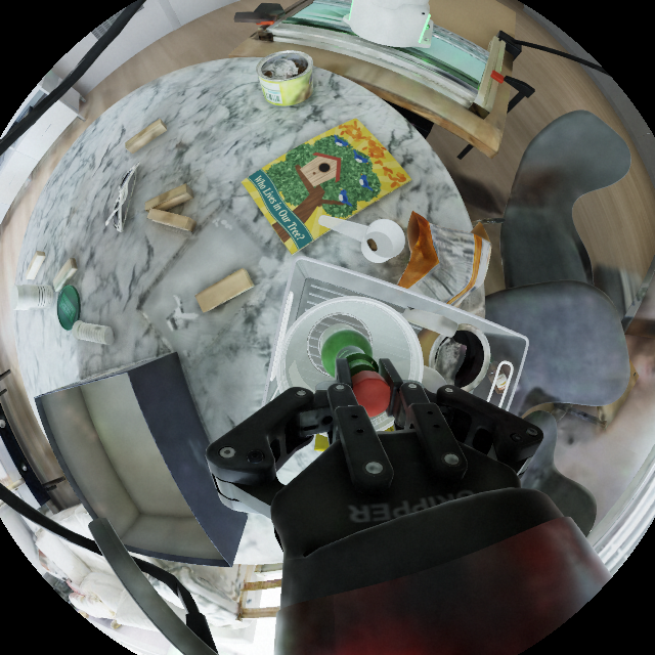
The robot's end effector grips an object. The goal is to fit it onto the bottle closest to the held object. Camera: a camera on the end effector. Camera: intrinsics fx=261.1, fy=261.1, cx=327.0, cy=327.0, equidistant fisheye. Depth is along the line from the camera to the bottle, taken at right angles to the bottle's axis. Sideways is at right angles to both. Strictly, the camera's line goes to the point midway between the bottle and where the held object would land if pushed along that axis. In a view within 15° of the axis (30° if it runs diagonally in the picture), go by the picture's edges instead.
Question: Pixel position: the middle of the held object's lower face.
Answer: (366, 389)

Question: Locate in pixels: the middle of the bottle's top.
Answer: (361, 381)

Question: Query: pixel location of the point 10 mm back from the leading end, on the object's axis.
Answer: (369, 395)

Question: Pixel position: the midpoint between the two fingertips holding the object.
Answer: (361, 371)

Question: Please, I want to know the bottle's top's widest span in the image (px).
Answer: 34 px

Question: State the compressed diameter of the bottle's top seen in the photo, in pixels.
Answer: 32 px

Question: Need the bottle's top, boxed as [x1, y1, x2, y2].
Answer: [344, 364, 378, 397]

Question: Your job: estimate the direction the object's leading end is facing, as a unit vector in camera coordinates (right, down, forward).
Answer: [-0.04, -0.13, 0.99]

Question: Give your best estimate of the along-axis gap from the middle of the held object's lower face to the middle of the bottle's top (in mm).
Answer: 2.0 mm

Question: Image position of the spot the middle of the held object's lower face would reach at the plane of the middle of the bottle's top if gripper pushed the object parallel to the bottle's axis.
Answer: (365, 388)

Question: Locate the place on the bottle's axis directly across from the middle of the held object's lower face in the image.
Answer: (362, 382)

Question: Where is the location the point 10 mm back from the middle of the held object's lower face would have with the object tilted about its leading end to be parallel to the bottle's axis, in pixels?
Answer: (369, 394)

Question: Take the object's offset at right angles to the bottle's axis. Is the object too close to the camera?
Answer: No.

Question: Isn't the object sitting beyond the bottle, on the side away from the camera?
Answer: Yes
